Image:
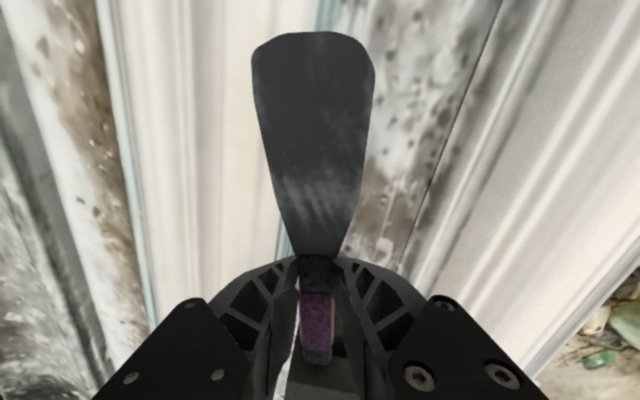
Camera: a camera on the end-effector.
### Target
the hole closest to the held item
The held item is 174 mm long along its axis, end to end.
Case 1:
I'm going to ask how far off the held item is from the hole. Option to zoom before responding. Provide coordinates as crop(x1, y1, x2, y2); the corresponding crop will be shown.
crop(240, 240, 400, 400)
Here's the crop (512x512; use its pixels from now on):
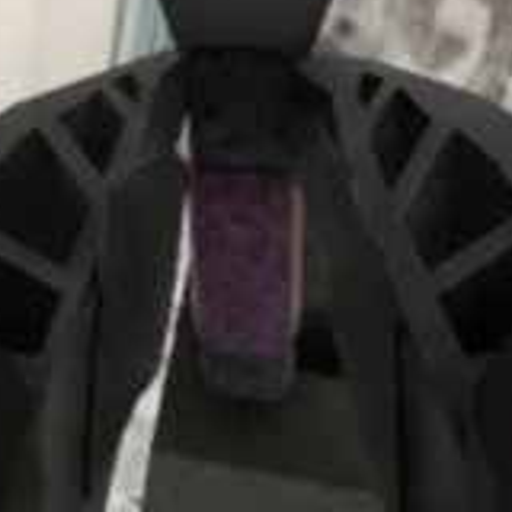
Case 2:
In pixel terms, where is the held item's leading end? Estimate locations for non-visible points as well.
(248,375)
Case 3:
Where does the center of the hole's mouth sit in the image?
(327,342)
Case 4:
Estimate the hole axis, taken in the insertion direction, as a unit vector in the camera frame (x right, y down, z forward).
[-0.15, 0.91, 0.38]
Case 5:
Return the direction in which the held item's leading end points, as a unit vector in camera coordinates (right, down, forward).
[0.01, 0.92, 0.39]
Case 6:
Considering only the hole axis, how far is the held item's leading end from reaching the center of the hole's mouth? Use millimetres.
3.3 mm
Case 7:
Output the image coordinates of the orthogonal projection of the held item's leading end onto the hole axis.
(330,332)
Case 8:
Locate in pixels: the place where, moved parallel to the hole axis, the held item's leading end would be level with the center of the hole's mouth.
(246,385)
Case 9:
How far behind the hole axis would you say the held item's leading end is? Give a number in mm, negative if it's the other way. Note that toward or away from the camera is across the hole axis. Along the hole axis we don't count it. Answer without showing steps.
-15.6
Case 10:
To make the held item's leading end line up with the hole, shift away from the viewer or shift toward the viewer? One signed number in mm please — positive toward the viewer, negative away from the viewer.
-15.6
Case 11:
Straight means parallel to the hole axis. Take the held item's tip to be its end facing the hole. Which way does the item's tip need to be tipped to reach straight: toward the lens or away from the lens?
Toward the lens, by 3°.
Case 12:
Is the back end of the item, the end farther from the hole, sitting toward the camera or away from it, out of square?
Toward the camera
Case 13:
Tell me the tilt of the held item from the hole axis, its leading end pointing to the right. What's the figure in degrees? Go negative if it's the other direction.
+9
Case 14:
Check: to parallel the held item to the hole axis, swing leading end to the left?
yes
